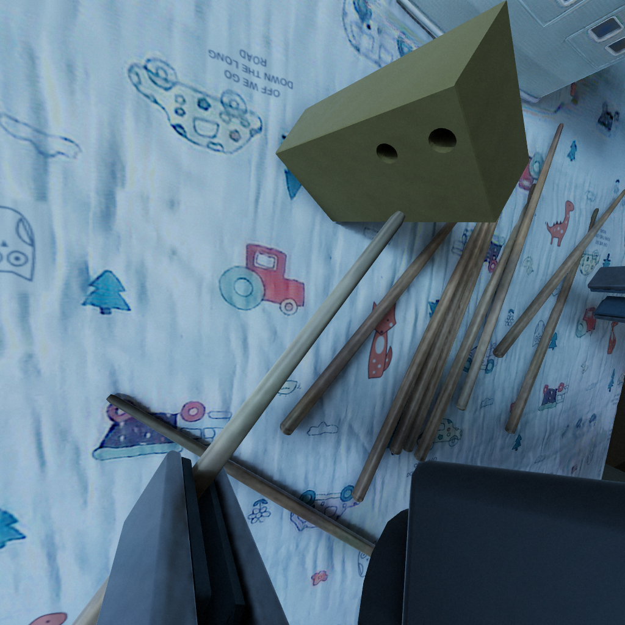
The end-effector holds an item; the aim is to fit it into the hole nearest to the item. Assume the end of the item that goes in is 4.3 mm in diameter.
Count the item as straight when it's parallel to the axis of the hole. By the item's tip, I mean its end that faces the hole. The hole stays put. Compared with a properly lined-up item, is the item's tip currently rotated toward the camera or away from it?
The tip is rotated 10.3° toward the camera.

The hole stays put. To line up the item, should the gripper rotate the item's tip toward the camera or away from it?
Rotate the tip 10.3° away from the camera.

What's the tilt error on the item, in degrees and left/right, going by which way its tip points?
6.4° right

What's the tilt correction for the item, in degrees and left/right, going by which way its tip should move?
6.4° left

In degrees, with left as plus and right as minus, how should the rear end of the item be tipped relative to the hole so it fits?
-6.4°

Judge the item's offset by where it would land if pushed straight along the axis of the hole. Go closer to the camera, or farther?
Farther.

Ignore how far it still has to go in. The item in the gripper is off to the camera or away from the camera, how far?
To the camera, 0.6 mm.

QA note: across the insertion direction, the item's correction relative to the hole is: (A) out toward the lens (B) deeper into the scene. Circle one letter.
B

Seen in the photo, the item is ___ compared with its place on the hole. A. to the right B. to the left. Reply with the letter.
A

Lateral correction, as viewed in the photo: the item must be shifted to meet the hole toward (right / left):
Left
